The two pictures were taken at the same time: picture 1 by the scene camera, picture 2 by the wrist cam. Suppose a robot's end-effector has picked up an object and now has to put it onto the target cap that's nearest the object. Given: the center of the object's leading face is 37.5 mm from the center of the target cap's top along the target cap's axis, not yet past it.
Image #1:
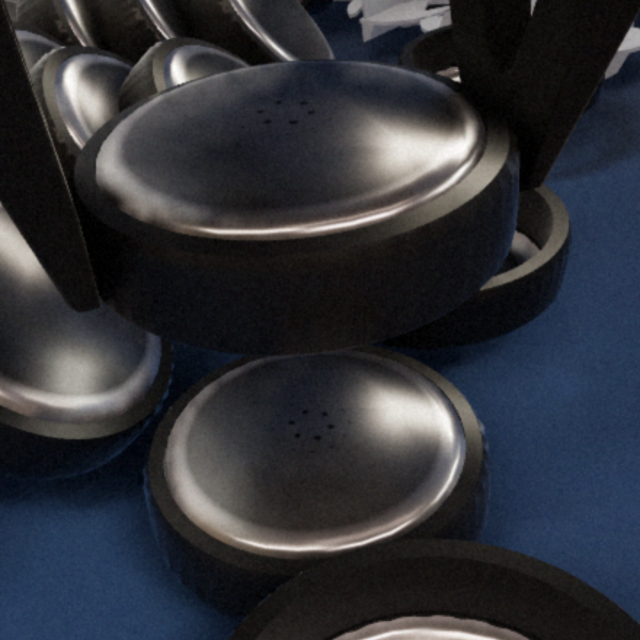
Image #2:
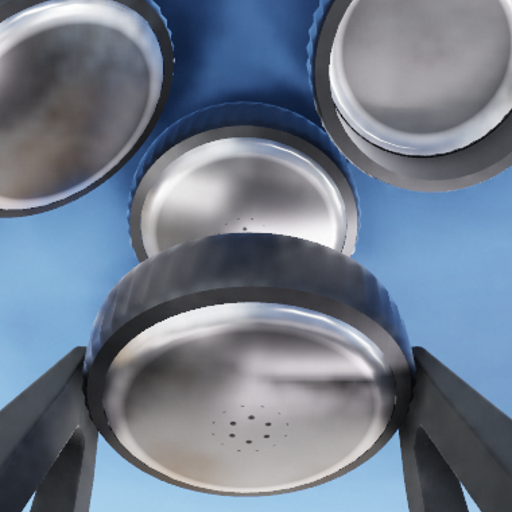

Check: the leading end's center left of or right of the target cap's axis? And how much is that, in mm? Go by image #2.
Right, 0.3 mm
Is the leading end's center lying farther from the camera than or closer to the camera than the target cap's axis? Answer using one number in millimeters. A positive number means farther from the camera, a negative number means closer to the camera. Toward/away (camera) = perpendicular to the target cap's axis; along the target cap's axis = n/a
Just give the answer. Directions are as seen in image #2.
+1.9
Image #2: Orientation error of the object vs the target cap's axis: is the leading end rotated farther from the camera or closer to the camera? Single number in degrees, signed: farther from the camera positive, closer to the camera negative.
-0.8
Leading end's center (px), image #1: (296, 226)
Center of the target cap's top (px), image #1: (310, 424)
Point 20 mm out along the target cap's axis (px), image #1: (300, 324)
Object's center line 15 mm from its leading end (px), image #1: (286, 122)
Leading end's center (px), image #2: (248, 360)
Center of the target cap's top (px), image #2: (244, 240)
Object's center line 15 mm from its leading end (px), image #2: (249, 423)
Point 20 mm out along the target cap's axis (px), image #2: (245, 293)
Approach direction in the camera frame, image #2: [-0.01, -0.45, 0.89]
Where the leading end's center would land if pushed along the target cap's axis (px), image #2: (245, 247)
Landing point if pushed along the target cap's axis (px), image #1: (317, 430)
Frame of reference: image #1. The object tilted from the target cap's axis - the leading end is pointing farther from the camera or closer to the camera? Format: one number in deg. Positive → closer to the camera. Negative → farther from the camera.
-0.7
